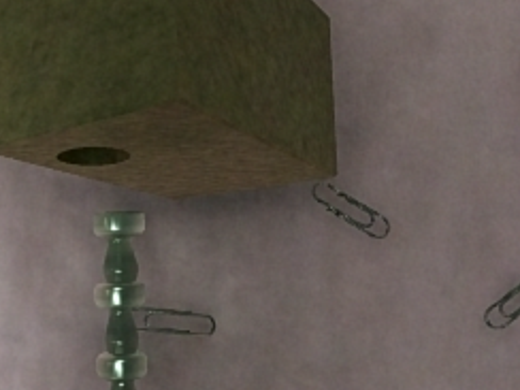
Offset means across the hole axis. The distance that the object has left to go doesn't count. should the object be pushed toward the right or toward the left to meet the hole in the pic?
toward the left

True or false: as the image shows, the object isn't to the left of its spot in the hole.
True

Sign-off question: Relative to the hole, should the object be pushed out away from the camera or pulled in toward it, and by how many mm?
Out away from the camera, 4 mm

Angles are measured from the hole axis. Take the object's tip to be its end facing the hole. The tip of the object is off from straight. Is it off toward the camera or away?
toward

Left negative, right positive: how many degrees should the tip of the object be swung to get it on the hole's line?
2°
